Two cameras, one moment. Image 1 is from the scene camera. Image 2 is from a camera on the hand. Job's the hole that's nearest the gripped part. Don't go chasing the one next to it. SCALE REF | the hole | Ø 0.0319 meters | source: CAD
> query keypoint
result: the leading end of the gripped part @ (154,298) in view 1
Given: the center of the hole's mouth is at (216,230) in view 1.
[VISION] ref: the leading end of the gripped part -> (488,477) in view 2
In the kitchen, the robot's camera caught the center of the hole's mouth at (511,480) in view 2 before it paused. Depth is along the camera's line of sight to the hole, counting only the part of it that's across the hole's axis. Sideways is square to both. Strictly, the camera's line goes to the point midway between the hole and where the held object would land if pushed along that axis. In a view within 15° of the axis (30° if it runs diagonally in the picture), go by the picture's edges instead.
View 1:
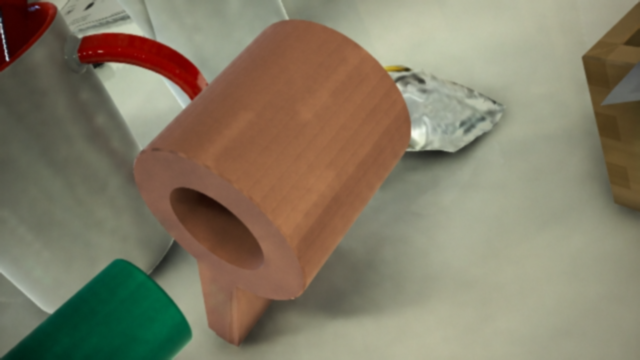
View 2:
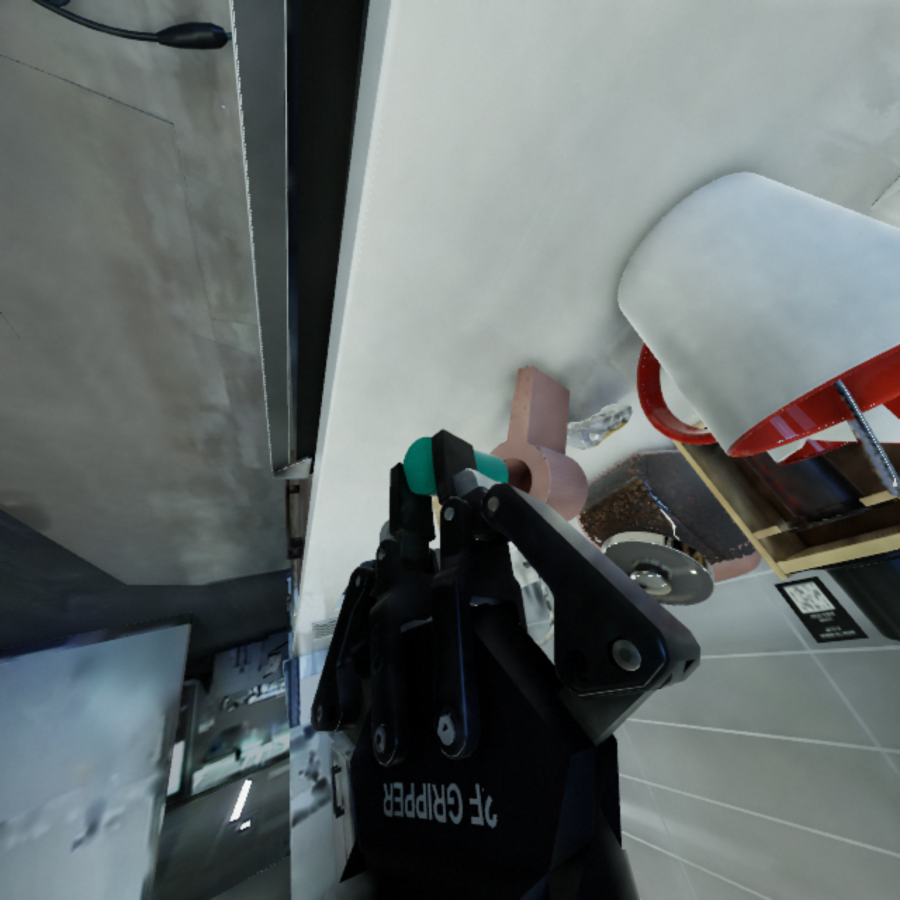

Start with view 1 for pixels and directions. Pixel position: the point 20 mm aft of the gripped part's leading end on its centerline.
(93,356)
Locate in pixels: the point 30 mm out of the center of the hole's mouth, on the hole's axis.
(143,315)
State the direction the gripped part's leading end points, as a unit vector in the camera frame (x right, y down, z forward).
[0.63, -0.61, 0.48]
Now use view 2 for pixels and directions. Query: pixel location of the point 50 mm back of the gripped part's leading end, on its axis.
(436,467)
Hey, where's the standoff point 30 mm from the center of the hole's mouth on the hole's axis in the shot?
(483,475)
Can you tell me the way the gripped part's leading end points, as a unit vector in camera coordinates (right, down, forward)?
[0.62, 0.16, 0.76]
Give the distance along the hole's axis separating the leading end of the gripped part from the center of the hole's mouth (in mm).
25.1 mm
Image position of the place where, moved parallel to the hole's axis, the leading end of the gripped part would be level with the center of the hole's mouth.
(511,481)
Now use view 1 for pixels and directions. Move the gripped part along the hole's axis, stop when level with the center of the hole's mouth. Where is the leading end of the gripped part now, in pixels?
(215,228)
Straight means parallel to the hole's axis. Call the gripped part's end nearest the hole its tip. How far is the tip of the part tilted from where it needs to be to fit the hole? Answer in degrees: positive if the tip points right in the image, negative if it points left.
+7°
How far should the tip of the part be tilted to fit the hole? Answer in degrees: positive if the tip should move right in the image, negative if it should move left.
-7°
